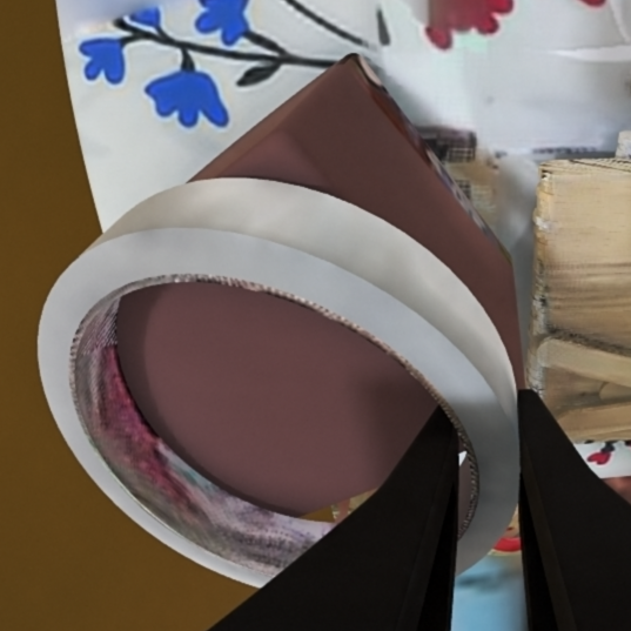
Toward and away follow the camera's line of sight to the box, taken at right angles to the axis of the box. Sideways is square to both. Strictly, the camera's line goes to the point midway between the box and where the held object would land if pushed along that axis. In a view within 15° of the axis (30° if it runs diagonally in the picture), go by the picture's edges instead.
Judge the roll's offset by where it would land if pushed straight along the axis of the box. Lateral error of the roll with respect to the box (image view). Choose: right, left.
Right
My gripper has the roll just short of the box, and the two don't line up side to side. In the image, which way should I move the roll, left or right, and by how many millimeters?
Left, 5.2 mm
